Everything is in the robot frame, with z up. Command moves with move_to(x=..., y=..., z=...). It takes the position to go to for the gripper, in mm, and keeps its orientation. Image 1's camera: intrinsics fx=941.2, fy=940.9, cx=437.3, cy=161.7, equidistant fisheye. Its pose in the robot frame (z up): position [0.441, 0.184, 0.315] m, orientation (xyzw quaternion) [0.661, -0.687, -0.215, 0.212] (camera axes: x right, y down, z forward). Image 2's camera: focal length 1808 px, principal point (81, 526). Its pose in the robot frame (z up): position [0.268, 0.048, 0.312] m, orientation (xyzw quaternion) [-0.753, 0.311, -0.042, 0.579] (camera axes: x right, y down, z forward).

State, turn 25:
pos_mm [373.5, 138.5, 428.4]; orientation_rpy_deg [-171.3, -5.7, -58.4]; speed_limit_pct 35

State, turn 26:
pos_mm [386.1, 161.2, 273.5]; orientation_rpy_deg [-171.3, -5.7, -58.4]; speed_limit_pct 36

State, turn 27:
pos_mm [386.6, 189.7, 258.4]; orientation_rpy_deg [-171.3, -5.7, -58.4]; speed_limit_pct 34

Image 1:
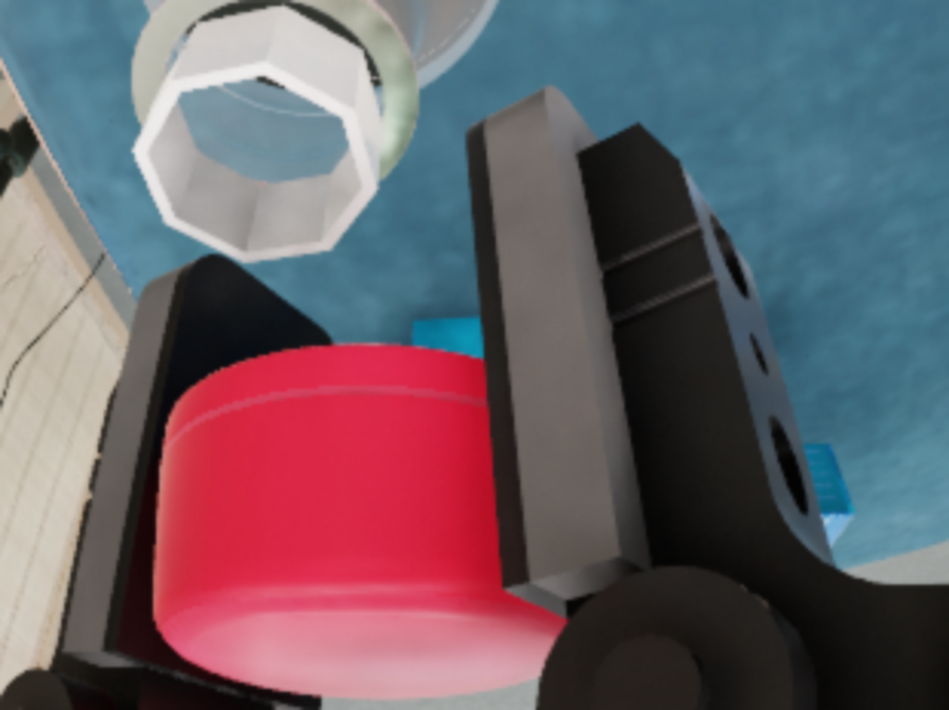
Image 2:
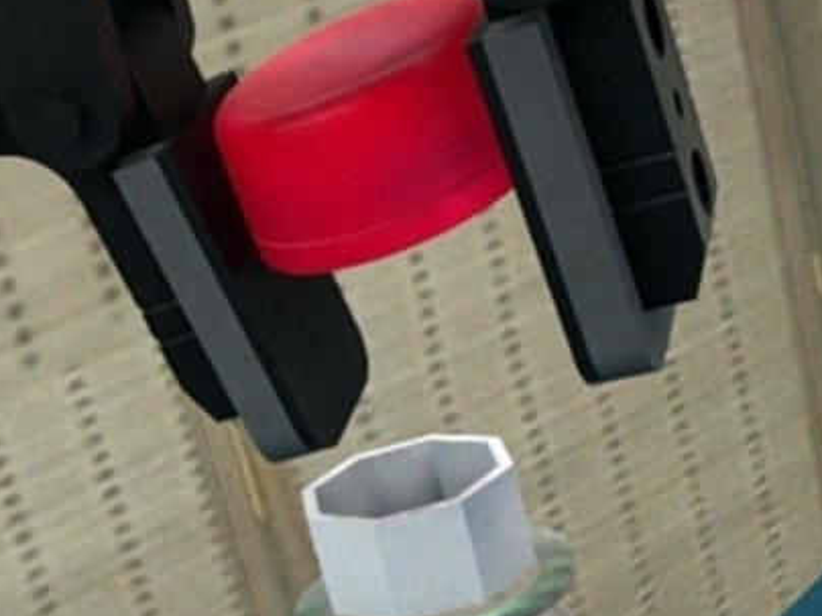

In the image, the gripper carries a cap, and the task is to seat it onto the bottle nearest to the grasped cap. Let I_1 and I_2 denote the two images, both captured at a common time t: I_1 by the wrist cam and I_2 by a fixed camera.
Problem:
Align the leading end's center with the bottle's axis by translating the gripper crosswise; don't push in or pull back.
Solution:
move_to(x=388.3, y=203.5, z=258.4)
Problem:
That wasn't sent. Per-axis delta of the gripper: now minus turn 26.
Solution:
[0.5, 28.5, -15.1]
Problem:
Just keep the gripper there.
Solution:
move_to(x=386.6, y=189.7, z=258.4)
